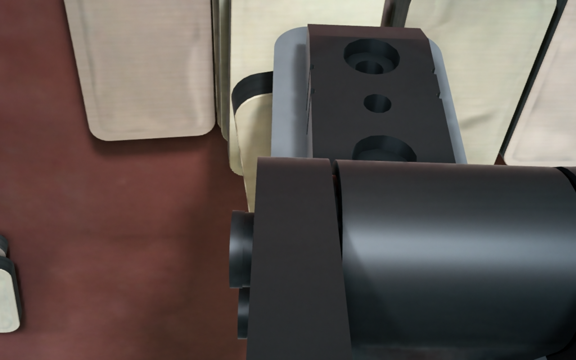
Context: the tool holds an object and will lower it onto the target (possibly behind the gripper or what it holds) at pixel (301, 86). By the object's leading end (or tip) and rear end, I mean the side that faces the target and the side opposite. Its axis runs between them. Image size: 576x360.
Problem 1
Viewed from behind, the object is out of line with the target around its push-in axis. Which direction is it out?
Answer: Counterclockwise
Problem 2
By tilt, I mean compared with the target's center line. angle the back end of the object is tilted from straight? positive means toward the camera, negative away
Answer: -6°
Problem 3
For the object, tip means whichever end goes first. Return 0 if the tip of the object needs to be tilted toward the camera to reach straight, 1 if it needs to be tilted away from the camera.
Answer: 1
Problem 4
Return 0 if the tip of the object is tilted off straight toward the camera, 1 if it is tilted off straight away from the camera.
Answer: 0
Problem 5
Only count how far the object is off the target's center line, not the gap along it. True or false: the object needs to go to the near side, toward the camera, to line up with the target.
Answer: False
